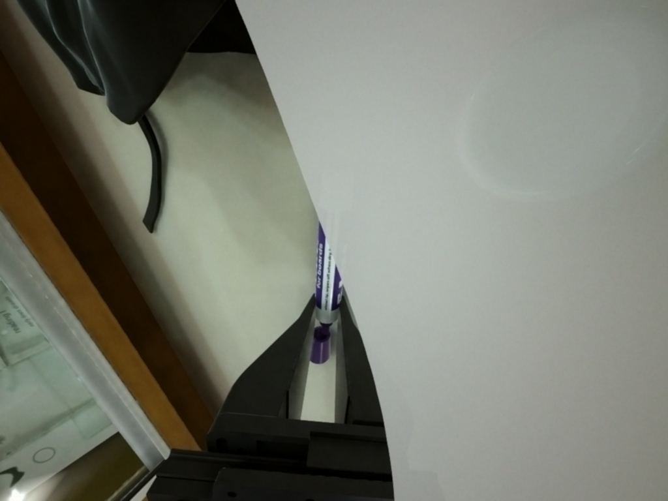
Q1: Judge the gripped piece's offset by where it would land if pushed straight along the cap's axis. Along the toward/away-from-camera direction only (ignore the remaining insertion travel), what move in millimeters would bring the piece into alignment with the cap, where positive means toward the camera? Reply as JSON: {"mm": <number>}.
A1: {"mm": -5.9}

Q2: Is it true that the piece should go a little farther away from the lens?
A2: Yes

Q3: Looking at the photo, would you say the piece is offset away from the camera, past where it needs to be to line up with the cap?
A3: No

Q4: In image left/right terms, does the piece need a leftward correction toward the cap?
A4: Yes

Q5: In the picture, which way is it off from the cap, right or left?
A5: right

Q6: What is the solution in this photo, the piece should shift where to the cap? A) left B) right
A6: A
